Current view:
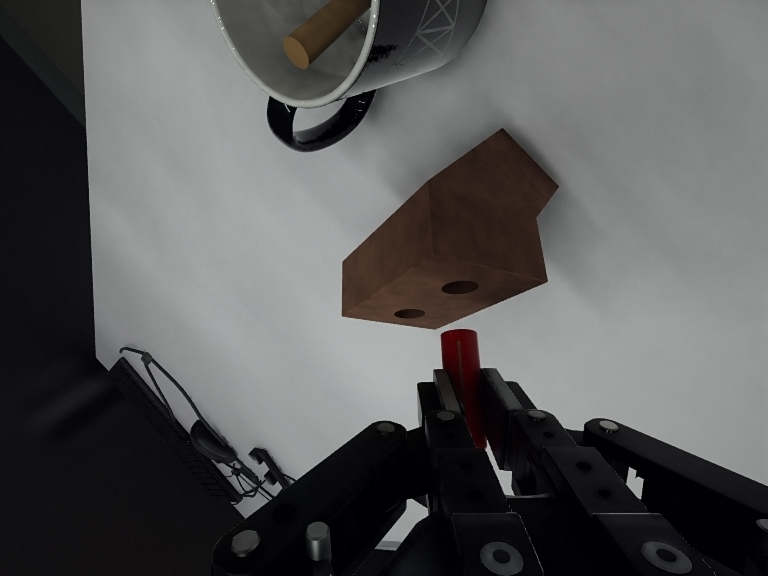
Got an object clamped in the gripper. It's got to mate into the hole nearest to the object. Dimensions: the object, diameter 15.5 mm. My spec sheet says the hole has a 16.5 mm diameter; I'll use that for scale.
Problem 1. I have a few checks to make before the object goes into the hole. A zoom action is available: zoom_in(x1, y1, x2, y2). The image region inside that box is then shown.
zoom_in(390, 260, 590, 460)
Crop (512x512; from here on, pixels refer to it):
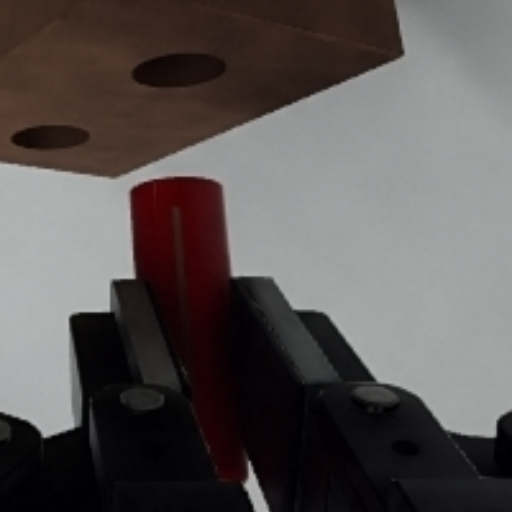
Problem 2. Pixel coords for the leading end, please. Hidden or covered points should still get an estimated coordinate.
[175, 188]
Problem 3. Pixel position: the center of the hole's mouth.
[178, 71]
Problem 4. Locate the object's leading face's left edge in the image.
[129, 191]
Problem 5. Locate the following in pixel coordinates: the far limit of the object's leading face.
[177, 200]
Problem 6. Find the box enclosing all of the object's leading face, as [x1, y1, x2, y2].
[128, 175, 223, 200]
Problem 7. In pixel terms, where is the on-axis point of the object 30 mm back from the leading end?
[190, 376]
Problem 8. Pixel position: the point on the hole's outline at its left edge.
[130, 75]
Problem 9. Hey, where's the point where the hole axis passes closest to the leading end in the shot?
[190, 191]
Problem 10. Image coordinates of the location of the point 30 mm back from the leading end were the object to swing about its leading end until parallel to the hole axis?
[193, 376]
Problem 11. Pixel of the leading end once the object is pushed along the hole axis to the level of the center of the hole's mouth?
[164, 67]
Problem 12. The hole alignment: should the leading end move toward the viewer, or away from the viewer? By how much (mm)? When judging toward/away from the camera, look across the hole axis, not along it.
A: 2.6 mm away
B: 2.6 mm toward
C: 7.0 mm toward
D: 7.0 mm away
A
